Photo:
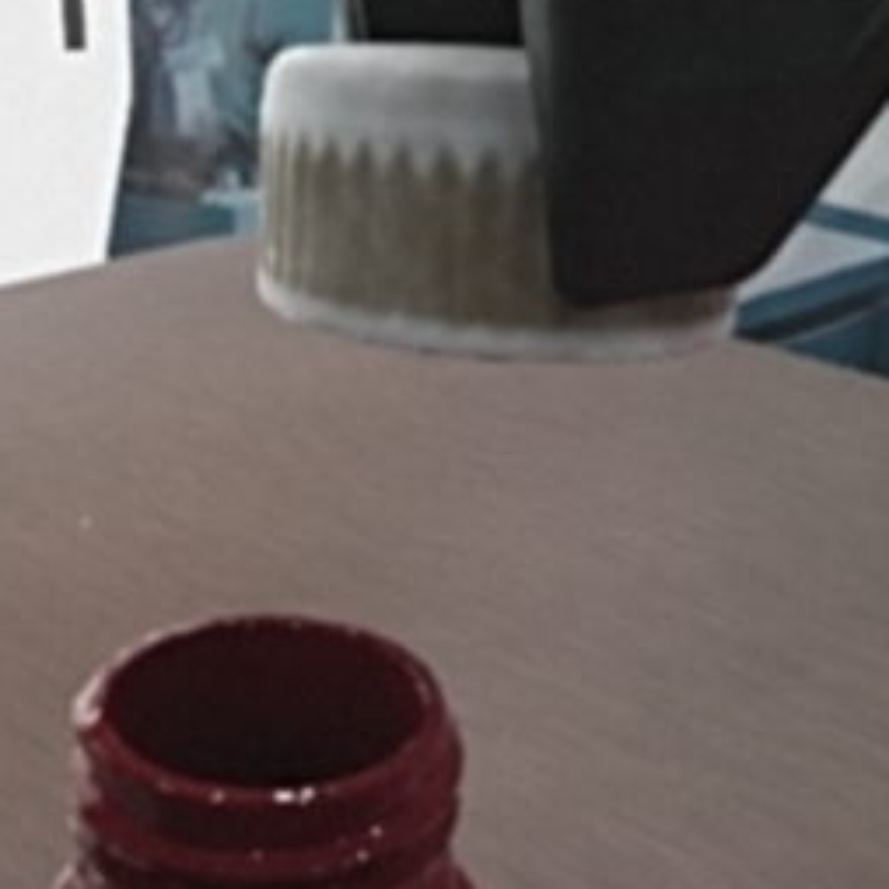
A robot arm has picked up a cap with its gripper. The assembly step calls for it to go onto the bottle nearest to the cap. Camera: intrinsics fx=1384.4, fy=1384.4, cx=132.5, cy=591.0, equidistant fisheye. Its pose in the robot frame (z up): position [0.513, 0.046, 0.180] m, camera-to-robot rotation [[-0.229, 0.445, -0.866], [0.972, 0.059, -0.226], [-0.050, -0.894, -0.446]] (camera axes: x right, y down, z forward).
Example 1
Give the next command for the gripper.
Move the cap 14.4 mm to the left and 7.1 mm toward the viewer. Then guide it straight on.

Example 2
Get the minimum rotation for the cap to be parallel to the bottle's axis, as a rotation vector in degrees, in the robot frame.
[1, 1, 0]

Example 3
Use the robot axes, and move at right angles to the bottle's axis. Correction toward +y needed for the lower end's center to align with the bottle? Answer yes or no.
no

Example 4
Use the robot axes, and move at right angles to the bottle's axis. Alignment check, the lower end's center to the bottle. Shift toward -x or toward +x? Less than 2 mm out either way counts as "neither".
+x

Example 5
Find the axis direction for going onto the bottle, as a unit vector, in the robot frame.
[0.00, 0.00, -1.00]

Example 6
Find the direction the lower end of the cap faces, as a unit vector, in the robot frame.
[0.02, -0.02, -1.00]

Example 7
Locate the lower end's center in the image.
(497, 298)

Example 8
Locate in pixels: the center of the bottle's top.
(266, 695)

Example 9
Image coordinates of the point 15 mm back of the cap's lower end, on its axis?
(507, 62)

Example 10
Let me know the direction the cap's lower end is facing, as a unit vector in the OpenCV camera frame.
[0.02, 0.90, 0.43]

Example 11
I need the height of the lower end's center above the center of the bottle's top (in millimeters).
25.4 mm

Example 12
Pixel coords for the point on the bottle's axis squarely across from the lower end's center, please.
(261, 323)

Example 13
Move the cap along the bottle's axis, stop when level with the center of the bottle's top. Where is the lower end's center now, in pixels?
(477, 651)
